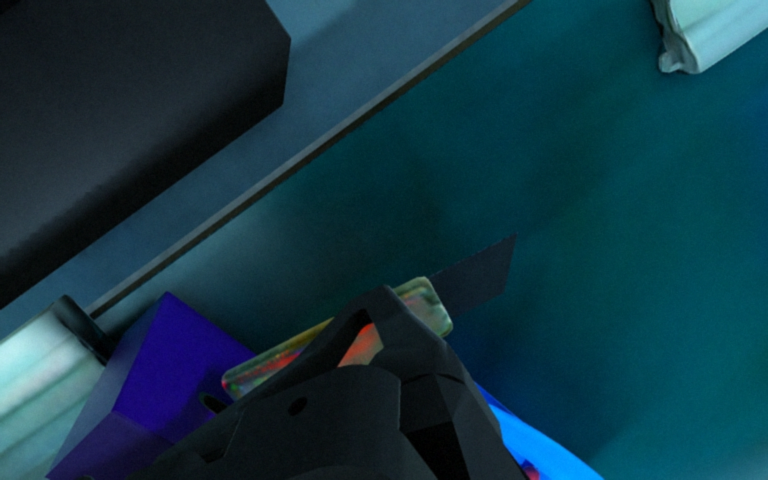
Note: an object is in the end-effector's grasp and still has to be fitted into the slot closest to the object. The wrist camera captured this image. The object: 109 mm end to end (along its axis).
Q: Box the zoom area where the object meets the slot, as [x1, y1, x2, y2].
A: [140, 110, 510, 480]
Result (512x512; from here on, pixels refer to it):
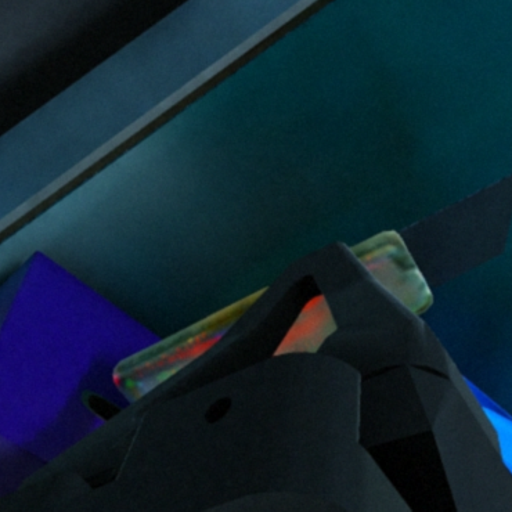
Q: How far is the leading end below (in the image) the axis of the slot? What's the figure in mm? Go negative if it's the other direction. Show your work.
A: Leading end at (137, 402), slot at (129, 425)
Gap along the axis ≈ 5.1 mm
Pushed straight in, it lands at (123, 416)
Its miss has a component of 10.5 px toward the top of the picture
Scale that way ≈ 4.03 px/mm
Offset = 10.5 / 4.03 = 2.6 mm
So: -2.6
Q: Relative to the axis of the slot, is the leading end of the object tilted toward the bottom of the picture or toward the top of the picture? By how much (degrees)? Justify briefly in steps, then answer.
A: Leading end at (137, 402)
50 mm back along its center line: (315, 315)
If it were straight, that would be at (280, 263)
The difference has a component of 60.5 px toward the bottom of the picture
At about 4.11 px/mm, that's 60.5 / 4.11 = 14.7 mm
Its back end leans asin(14.7 / 50) = 17° that way, so its leading end points toward the top of the picture
So: Up, 17°
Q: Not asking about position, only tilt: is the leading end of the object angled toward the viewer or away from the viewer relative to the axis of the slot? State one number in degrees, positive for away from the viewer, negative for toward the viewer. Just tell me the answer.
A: 3
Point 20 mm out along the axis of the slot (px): (186, 369)
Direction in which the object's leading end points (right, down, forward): [-0.89, 0.46, 0.10]
